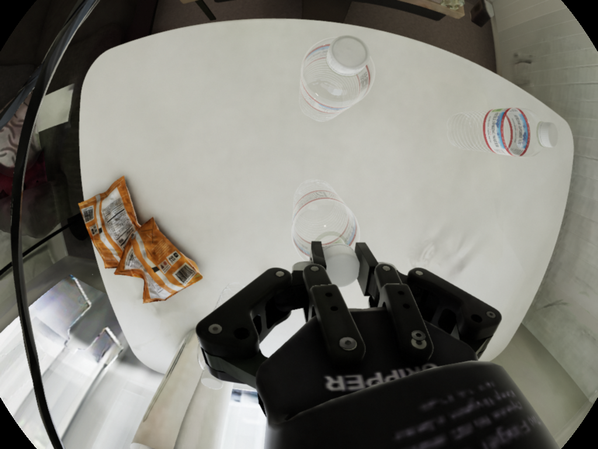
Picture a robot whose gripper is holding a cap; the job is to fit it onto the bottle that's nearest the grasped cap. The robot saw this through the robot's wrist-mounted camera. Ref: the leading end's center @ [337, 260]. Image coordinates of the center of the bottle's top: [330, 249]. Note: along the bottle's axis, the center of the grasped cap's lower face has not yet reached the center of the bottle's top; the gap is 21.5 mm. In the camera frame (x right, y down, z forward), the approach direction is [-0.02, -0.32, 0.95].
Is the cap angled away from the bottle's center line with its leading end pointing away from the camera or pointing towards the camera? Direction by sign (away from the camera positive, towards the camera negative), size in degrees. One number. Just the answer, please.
0
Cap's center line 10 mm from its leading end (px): [339, 267]
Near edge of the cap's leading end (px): [331, 243]
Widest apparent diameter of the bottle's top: 37 px
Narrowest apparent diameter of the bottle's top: 33 px
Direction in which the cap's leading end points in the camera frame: [-0.01, -0.33, 0.95]
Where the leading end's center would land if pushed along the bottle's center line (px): [332, 248]
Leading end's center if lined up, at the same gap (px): [334, 262]
